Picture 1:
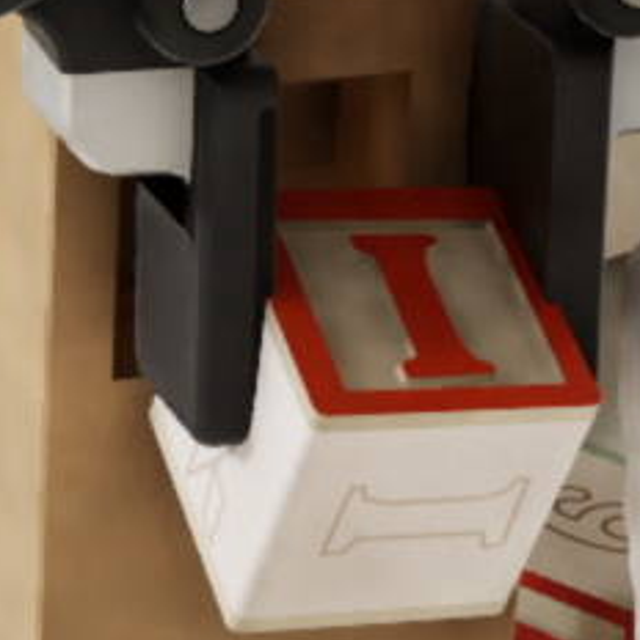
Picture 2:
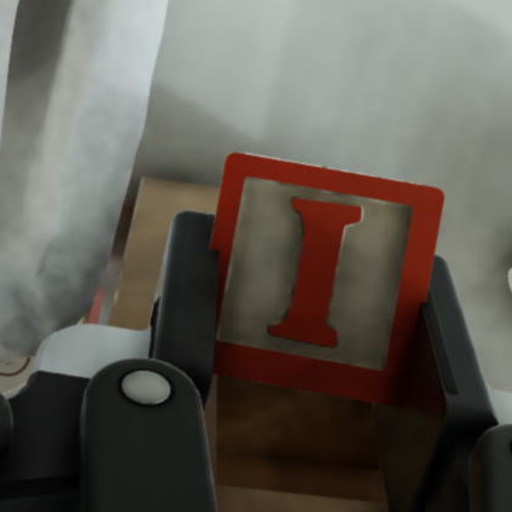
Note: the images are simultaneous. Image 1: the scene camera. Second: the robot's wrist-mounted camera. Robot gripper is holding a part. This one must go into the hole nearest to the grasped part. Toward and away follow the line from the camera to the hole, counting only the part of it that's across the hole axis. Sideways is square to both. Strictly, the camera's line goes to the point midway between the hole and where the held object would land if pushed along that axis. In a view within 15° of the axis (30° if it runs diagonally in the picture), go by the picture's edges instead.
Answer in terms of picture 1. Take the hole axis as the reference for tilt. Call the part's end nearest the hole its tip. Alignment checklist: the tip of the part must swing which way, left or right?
left
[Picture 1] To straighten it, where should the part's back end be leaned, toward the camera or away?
It should be leaned toward the camera.
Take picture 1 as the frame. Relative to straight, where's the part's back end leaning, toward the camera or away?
It's leaning away from the camera.
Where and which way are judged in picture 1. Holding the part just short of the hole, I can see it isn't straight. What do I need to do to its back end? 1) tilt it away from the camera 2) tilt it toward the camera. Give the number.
2
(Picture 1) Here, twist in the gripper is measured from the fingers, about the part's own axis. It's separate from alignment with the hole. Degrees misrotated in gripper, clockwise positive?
+7°
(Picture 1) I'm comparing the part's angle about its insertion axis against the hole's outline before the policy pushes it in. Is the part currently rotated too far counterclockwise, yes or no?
No.
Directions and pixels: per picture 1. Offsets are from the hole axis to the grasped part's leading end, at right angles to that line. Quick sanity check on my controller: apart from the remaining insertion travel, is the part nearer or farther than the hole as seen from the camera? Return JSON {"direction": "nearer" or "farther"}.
{"direction": "farther"}
